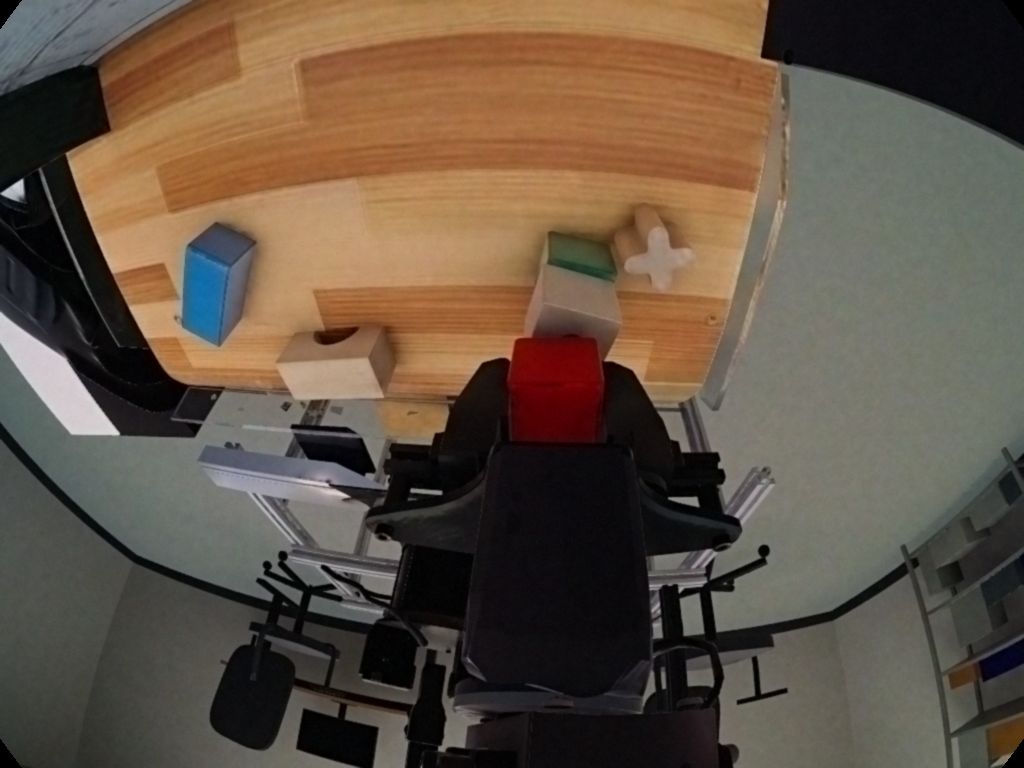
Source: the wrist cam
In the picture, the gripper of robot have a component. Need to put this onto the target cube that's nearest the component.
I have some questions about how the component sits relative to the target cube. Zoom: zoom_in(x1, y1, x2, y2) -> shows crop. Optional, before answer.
zoom_in(410, 290, 630, 510)
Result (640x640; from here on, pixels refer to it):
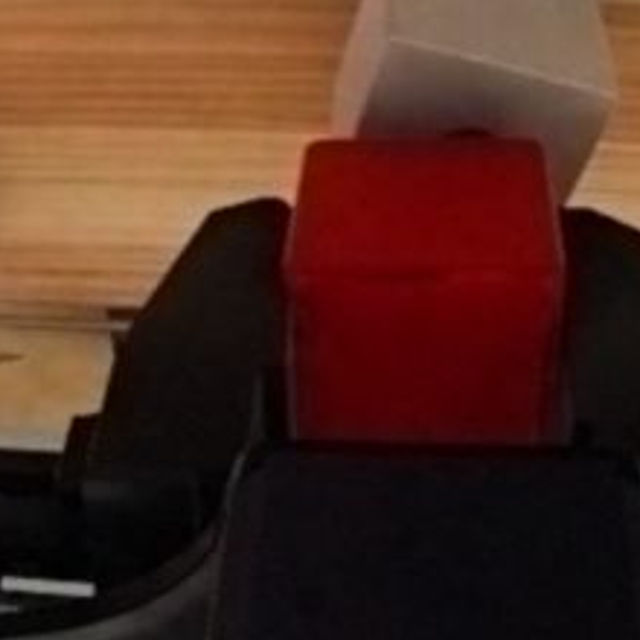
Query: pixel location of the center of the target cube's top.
(469, 158)
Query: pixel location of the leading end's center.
(424, 237)
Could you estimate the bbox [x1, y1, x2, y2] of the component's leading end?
[305, 134, 543, 331]
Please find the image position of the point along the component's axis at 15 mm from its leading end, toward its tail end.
(424, 307)
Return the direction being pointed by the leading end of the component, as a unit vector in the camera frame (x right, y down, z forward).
[0.08, -0.57, 0.81]
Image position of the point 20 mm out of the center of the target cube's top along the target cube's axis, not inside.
(476, 268)
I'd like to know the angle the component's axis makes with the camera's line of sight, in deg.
33
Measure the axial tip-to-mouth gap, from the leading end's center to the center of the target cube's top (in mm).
5.4
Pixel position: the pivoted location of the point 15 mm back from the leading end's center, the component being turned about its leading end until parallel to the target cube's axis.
(425, 323)
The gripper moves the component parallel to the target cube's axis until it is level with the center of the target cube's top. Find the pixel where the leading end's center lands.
(423, 209)
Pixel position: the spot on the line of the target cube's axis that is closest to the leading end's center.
(471, 186)
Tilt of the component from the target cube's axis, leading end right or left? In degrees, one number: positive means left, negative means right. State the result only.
0
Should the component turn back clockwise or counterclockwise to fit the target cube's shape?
clockwise
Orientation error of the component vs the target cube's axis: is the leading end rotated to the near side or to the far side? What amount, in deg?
9° to the far side
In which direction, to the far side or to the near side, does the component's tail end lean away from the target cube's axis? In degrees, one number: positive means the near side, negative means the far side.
9
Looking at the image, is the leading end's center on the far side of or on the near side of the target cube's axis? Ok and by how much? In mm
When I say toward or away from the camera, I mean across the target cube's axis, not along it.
8.2 mm to the far side
